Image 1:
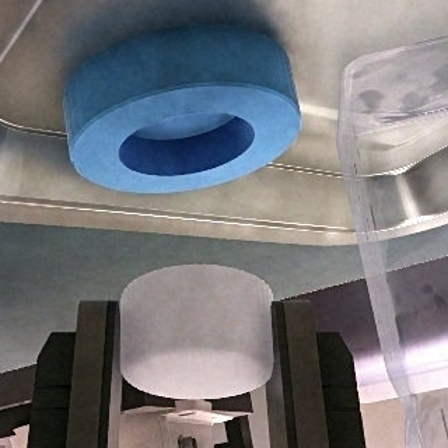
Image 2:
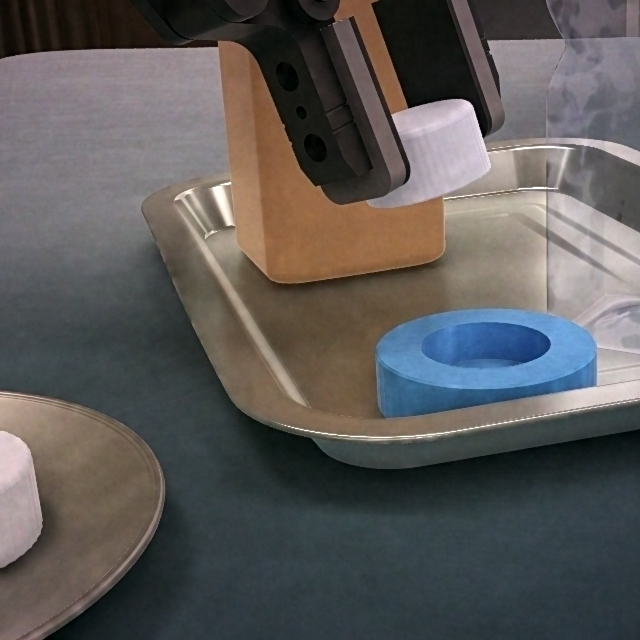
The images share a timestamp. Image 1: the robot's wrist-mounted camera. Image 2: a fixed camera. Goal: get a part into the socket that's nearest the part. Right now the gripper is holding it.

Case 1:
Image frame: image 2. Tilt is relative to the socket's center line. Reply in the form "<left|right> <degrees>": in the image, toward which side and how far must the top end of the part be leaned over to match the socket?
right 14
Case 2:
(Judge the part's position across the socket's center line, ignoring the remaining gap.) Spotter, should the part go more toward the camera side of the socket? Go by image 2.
Yes
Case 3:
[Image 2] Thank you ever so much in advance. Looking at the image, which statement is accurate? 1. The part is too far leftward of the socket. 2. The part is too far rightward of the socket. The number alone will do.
1
